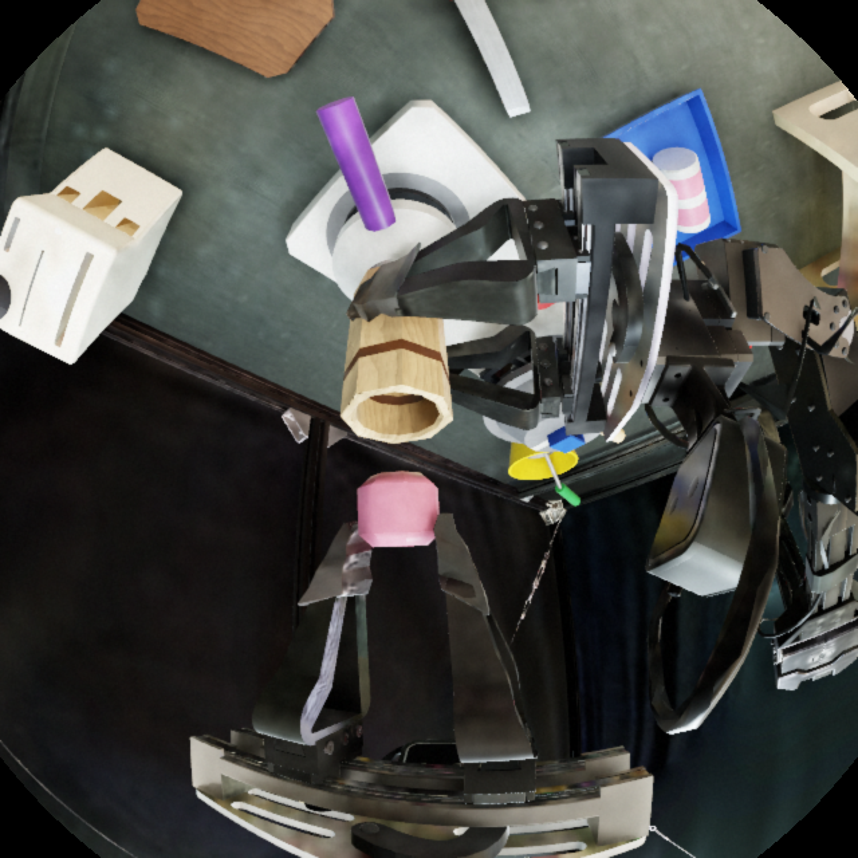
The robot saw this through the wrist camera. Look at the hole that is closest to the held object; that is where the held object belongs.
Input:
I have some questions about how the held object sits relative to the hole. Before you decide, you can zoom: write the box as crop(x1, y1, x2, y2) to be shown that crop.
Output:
crop(310, 330, 540, 560)
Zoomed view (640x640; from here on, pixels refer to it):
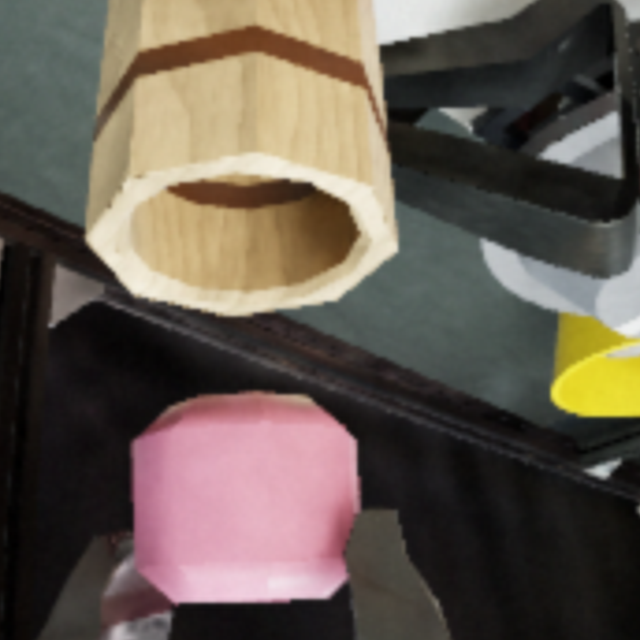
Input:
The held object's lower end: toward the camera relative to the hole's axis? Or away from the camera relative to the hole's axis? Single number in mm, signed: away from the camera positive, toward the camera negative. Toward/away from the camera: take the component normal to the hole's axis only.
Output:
-3
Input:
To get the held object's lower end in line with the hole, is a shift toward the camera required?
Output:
No
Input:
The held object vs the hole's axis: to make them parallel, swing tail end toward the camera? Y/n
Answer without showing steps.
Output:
Yes
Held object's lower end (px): [244, 407]
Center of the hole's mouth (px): [242, 246]
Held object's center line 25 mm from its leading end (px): [252, 601]
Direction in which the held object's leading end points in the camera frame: [-0.05, -0.95, 0.31]
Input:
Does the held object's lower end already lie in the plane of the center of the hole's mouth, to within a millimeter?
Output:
No
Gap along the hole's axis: 26 mm
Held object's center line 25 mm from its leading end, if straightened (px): [248, 597]
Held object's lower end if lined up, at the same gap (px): [244, 415]
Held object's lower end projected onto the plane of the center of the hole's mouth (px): [242, 235]
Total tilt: 12°
